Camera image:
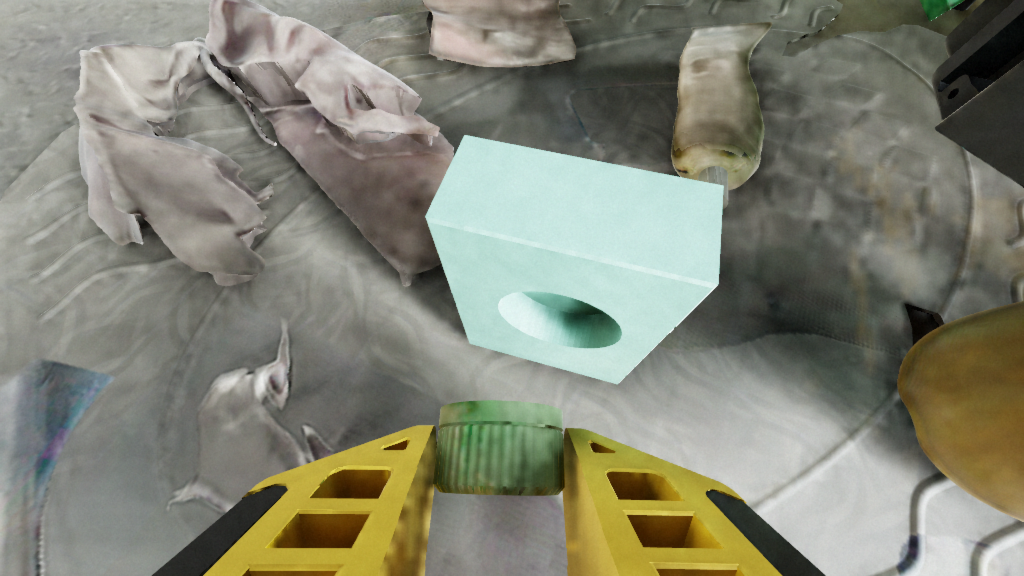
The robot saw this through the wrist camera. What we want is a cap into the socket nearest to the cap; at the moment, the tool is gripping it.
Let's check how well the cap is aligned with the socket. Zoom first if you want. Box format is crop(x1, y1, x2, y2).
crop(340, 220, 680, 560)
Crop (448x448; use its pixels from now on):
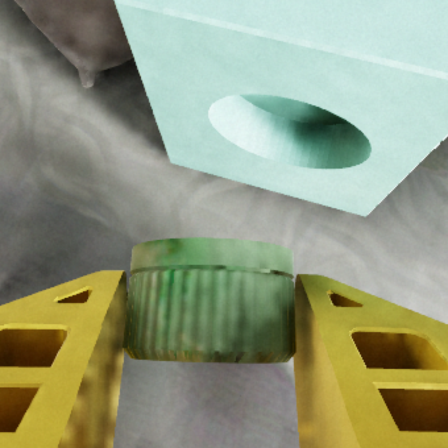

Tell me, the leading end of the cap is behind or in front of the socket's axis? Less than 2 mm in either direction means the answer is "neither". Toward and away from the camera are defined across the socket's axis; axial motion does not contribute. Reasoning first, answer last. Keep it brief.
Leading end at [213, 252], socket at [287, 135]
Gap along the axis ≈ 22.5 mm
Pushed straight in, it lands at [245, 139]
Its miss has a component of 14.8 px away from the viewer
Scale that way ≈ 1.93 px/mm
Offset = 14.8 / 1.93 = 7.7 mm
=> Behind

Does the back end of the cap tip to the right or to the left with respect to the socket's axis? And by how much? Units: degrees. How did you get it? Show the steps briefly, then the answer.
Leading end at [213, 252]
10 mm back along its center line: [211, 313]
If it were straight, that would be at [196, 310]
The difference has a component of 15.0 px to the right
At about 5.87 px/mm, that's 15.0 / 5.87 = 2.6 mm
Its back end leans asin(2.6 / 10) = 15° that way, so its leading end points to the left
=> 15° right
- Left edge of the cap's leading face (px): [133, 250]
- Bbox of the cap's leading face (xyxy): [132, 237, 292, 263]
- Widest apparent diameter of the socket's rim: 167 px
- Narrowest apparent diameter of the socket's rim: 64 px
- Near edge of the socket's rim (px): [300, 101]
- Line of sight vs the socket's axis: 67°
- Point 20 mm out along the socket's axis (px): [259, 243]
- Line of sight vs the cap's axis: 81°
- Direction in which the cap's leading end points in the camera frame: [0.02, -0.89, 0.45]
